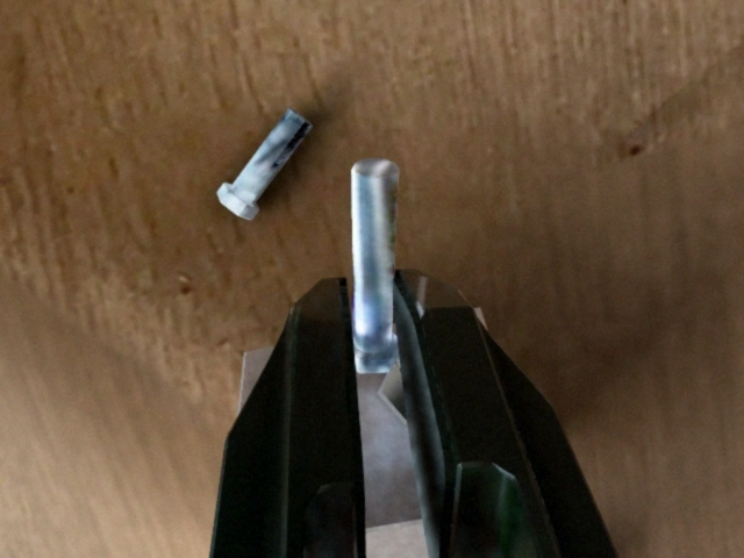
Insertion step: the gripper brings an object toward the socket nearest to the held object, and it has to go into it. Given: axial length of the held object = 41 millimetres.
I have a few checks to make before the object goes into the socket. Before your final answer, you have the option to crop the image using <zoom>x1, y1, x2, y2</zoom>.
<zoom>130, 80, 540, 490</zoom>
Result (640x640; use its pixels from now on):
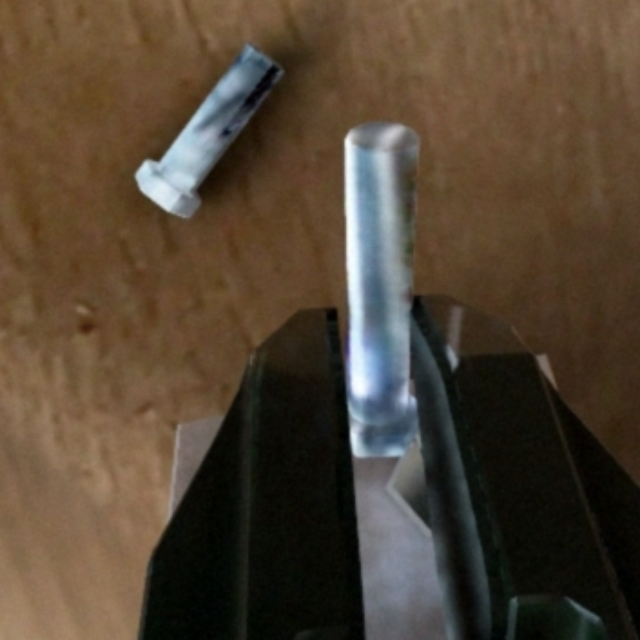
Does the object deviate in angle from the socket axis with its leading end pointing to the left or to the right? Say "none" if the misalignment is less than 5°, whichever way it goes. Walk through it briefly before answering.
Leading end at [377, 430]
30 mm back along its center line: [382, 226]
If it were straight, that would be at [323, 256]
The difference has a component of 63.9 px to the right
At about 9.34 px/mm, that's 63.9 / 9.34 = 6.8 mm
Its tail end leans asin(6.8 / 30) = 13° that way, so its leading end points to the left
=> Left
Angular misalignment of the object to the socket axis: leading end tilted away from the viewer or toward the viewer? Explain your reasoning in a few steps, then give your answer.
If it were straight, the object would be seen about 39° from end-on
It's seen about 47° from end-on
Its tail end leans 47 - 39 = 8° away from the viewer, so its leading end points toward the viewer
=> Toward
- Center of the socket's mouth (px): [453, 475]
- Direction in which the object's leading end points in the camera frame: [-0.02, 0.82, 0.57]
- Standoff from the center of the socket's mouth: 12.4 mm
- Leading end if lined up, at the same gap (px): [441, 419]
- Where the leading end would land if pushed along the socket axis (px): [393, 485]
